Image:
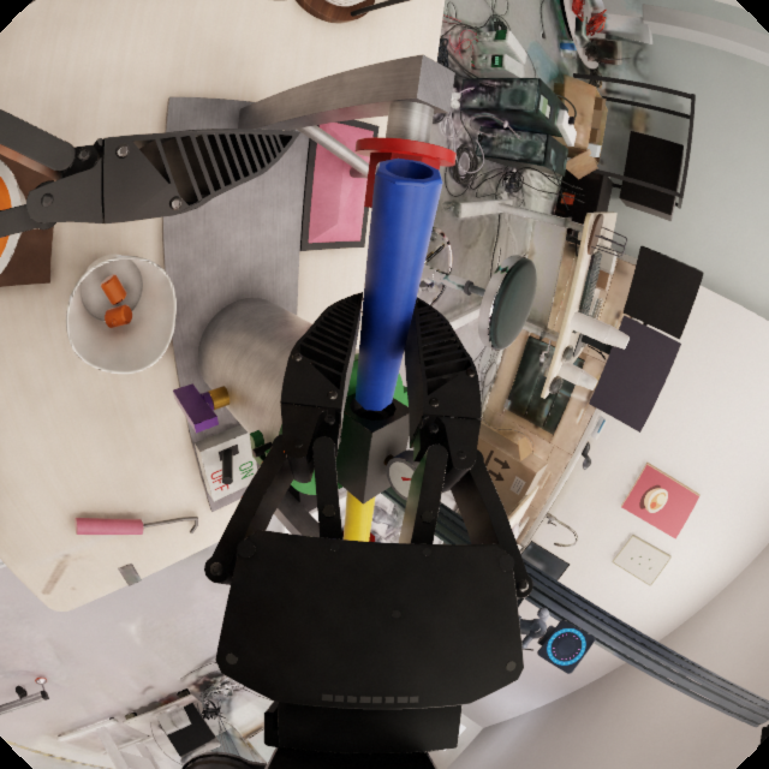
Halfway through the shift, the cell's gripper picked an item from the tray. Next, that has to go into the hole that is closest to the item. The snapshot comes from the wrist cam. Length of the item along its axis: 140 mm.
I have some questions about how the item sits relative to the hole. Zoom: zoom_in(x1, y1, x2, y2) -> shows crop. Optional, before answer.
zoom_in(270, 270, 480, 480)
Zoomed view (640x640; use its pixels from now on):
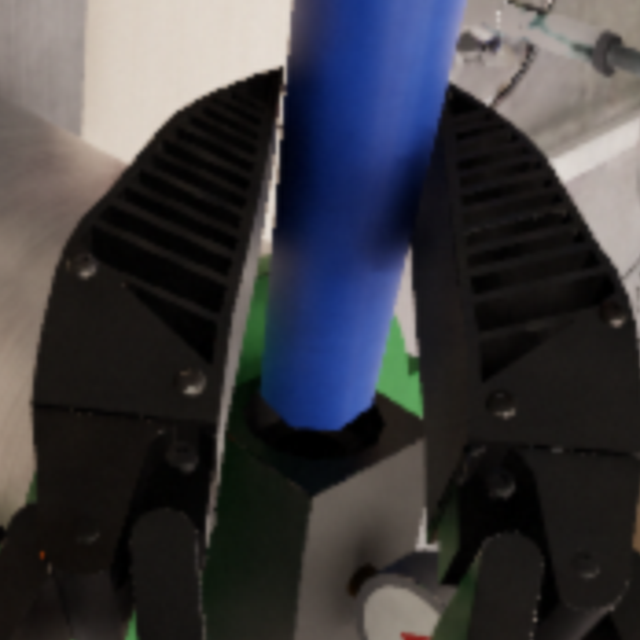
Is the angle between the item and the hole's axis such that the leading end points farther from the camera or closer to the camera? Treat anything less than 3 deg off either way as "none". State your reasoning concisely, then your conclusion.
If it were straight, the item would be seen about 58° from end-on
It's seen about 32° from end-on
Its rear end leans 58 - 32 = 26° closer to the camera, so its leading end points farther from the camera
=> Farther
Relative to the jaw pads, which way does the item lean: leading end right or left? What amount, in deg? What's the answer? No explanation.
0 deg
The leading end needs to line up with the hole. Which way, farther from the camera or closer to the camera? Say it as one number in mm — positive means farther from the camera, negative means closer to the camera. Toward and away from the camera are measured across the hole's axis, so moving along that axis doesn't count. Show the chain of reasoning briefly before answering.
Leading end at (316, 384), hole at (313, 417)
Gap along the axis ≈ 11.0 mm
Pushed straight in, it lands at (310, 429)
Its miss has a component of 12.2 px closer to the camera
Scale that way ≈ 2.74 px/mm
Offset = 12.2 / 2.74 = 4.5 mm
=> 4.5
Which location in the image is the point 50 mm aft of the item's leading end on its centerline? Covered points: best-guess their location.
(341, 221)
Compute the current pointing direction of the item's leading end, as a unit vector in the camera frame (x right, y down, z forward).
[-0.11, 0.56, 0.82]
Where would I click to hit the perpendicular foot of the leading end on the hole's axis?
(319, 373)
